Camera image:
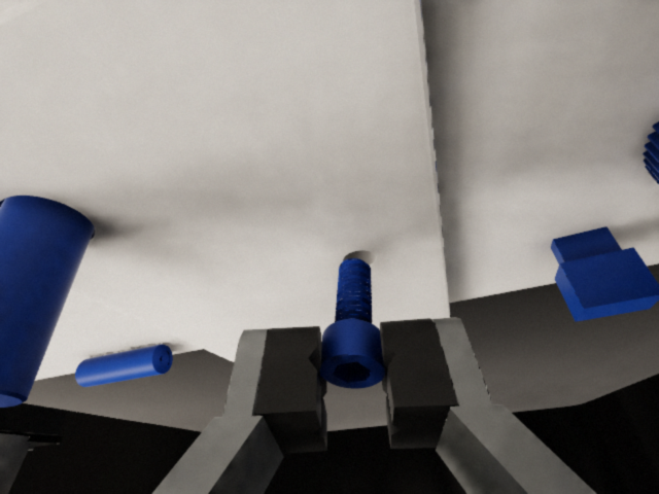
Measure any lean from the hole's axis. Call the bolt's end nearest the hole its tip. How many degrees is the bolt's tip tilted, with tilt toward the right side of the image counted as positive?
6°
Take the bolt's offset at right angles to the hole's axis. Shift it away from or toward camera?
Away
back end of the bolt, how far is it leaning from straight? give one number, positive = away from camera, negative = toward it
-17°
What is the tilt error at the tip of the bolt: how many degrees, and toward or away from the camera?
17° away from the camera
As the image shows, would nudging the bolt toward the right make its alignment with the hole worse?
No
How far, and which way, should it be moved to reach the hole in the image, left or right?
1.6 mm right
